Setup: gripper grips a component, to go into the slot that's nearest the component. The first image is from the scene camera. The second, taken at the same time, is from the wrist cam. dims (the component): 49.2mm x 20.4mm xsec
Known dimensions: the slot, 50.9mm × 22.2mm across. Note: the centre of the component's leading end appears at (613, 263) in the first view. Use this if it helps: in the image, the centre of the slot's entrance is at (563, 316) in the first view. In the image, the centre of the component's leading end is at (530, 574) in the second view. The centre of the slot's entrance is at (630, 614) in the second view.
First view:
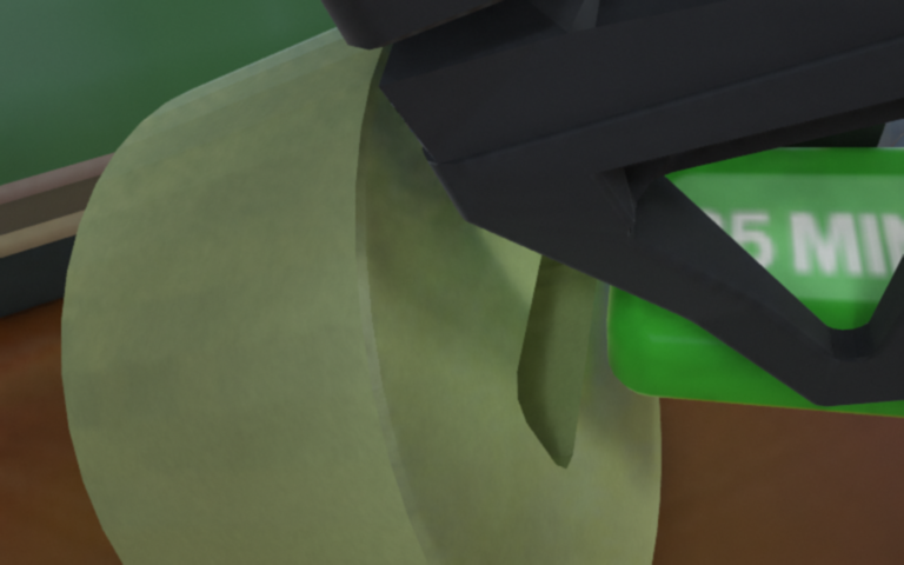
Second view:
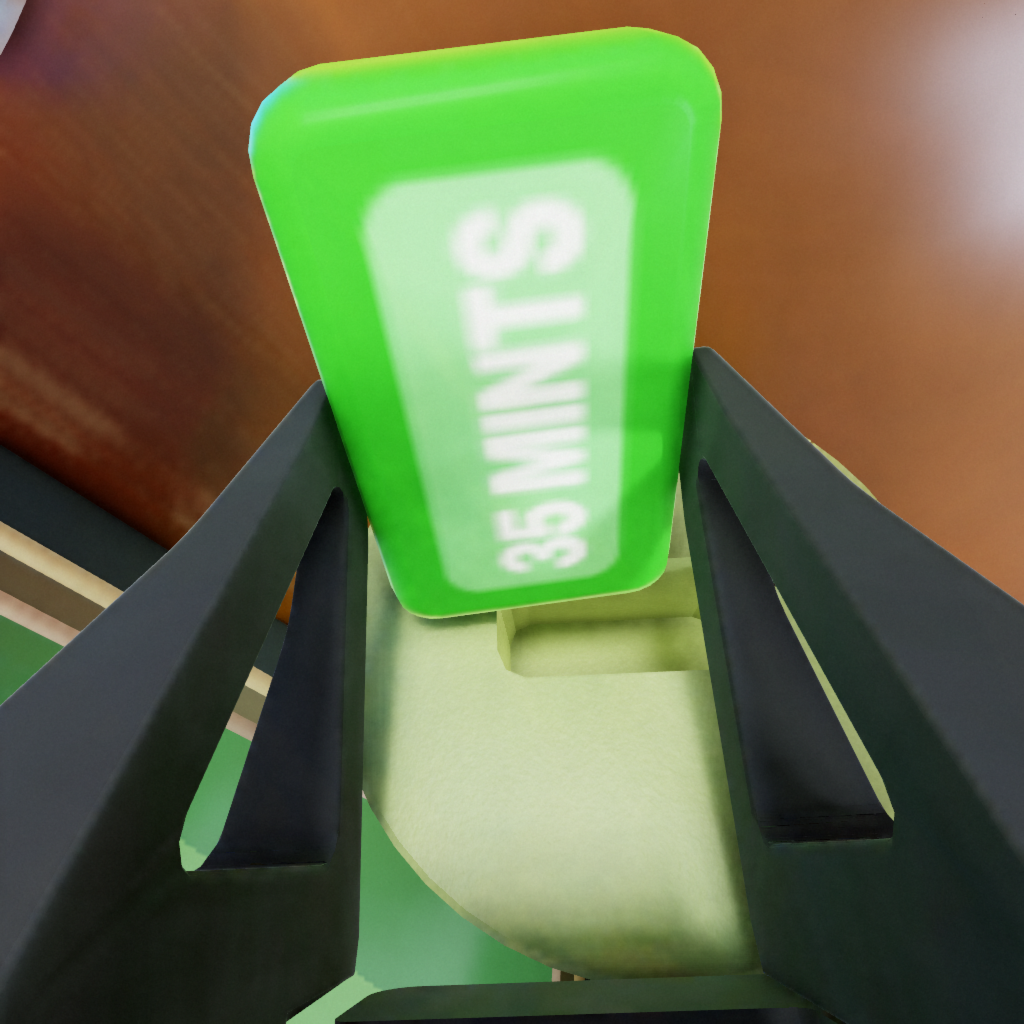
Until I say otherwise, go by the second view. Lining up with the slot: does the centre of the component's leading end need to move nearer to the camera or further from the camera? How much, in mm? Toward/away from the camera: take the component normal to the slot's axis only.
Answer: Nearer, 4.1 mm
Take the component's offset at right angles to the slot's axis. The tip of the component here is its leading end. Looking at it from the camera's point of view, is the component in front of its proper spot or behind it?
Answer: behind
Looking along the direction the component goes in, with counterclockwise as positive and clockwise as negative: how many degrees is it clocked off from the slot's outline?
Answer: 5.8°
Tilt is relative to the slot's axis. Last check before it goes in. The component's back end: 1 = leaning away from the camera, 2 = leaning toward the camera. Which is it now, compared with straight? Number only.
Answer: 1
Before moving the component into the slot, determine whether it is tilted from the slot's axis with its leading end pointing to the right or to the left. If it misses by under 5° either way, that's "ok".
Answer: ok
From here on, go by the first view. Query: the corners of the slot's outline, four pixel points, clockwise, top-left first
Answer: (558, 175), (599, 258), (569, 483), (510, 400)
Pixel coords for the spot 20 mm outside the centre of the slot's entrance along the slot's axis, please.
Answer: (680, 297)
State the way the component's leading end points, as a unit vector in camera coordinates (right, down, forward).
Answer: [-0.97, -0.05, 0.26]
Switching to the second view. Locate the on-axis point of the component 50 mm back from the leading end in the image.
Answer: (504, 327)
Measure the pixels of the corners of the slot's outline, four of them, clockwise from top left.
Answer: (496, 567), (754, 553), (780, 666), (497, 678)
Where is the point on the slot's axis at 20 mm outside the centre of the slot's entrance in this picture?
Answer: (642, 573)
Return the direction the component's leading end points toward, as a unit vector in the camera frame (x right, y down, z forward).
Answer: [0.09, 0.74, 0.67]
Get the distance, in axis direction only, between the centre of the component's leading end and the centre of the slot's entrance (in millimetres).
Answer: 4.9 mm
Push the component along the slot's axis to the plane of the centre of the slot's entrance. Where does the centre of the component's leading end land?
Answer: (531, 584)
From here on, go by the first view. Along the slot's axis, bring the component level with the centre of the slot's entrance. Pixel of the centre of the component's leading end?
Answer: (589, 268)
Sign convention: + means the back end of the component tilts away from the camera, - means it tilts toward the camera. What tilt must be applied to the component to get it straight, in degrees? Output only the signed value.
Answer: -14.0
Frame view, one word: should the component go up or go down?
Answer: down
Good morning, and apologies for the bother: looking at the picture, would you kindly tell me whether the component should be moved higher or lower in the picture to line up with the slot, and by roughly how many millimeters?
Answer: Lower, by 7.8 mm
